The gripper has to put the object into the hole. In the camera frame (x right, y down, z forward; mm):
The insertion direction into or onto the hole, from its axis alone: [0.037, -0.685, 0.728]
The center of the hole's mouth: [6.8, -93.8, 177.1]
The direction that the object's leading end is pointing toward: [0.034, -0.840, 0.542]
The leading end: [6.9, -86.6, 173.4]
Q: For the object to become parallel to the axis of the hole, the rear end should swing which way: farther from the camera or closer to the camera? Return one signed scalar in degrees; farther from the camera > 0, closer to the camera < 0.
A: -14

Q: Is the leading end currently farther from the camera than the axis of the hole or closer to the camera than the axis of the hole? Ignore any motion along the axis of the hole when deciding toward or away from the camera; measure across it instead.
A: Farther

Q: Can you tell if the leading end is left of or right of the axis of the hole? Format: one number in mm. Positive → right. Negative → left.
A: 0.4
